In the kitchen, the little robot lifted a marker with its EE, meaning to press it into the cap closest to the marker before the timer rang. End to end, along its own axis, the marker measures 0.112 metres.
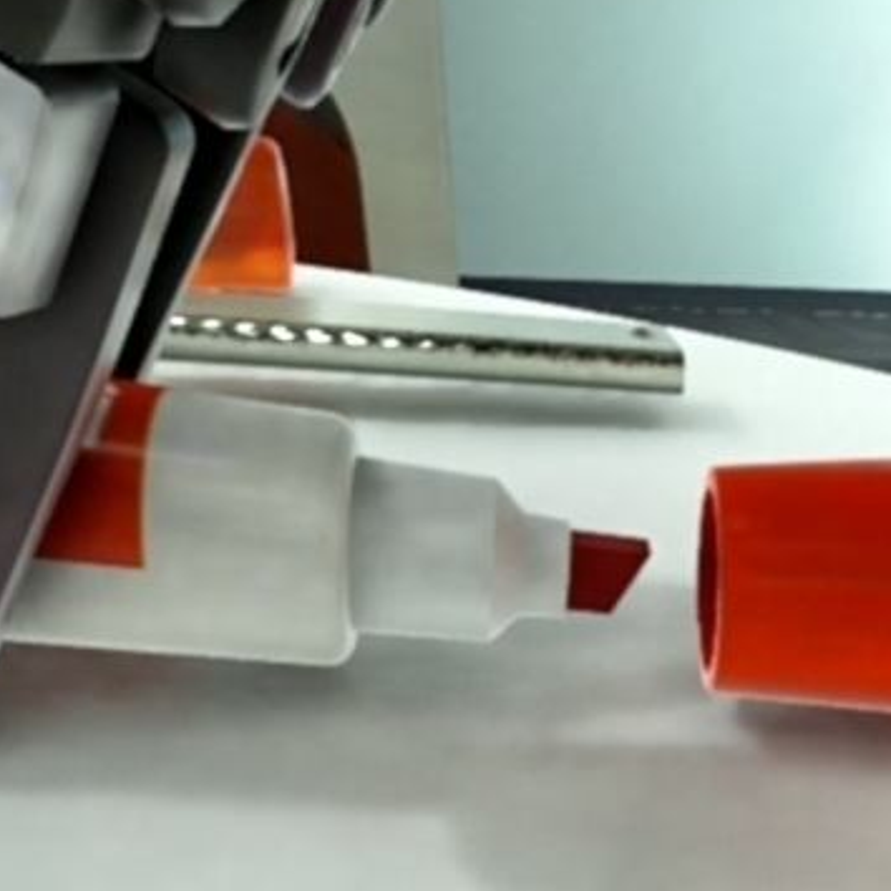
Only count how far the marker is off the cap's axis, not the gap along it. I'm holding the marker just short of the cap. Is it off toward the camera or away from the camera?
It's off away from the camera.

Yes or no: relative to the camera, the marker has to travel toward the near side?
Yes

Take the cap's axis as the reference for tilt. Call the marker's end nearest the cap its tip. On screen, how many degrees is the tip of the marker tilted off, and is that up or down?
5°, down

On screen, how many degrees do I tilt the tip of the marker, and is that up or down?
5°, up
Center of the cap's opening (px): [707, 581]
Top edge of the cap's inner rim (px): [708, 486]
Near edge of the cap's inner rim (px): [719, 582]
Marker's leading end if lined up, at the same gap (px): [655, 579]
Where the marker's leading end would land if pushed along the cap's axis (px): [696, 568]
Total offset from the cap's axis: 0.007 m
